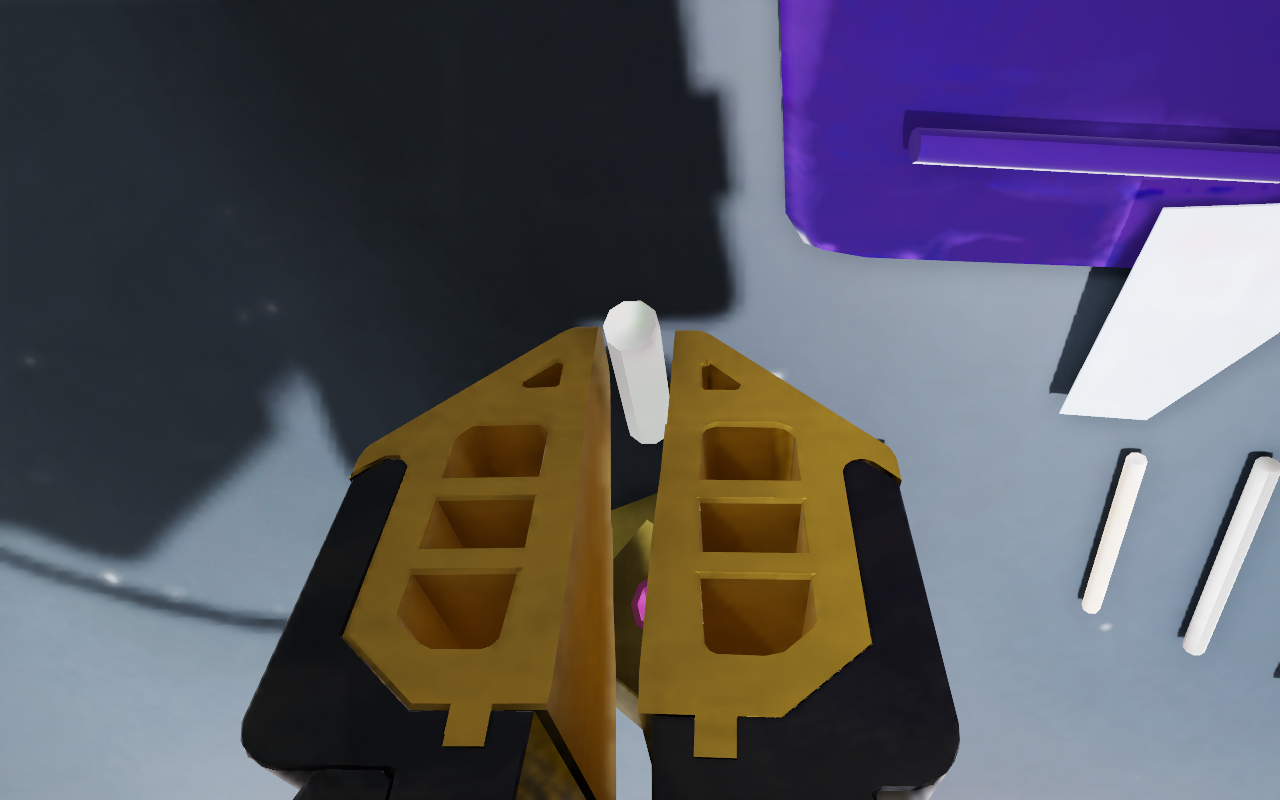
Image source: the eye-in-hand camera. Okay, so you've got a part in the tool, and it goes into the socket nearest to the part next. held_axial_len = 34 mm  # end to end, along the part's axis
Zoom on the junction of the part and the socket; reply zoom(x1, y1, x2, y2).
zoom(380, 260, 870, 750)
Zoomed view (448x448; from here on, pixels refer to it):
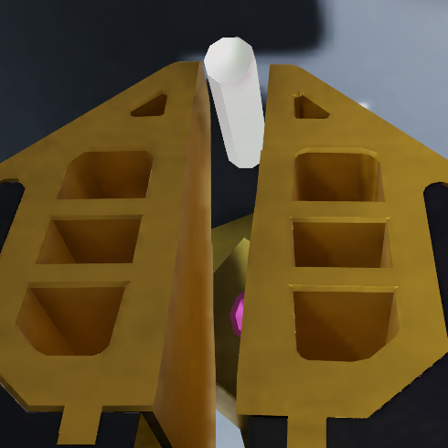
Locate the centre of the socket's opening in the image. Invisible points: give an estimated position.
(260, 314)
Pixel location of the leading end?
(246, 149)
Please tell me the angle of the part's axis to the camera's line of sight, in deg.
21
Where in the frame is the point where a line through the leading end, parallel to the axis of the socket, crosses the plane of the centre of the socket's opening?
(260, 222)
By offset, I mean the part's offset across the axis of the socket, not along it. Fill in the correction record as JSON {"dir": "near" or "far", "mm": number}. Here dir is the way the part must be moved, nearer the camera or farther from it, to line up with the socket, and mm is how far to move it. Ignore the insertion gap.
{"dir": "near", "mm": 17.8}
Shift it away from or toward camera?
Toward
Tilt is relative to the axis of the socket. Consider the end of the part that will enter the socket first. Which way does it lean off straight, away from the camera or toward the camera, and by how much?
Away from the camera, 7°
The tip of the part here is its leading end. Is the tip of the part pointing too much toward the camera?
No
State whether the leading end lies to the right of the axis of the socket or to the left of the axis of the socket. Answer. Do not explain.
Right
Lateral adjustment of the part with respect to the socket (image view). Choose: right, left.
Left
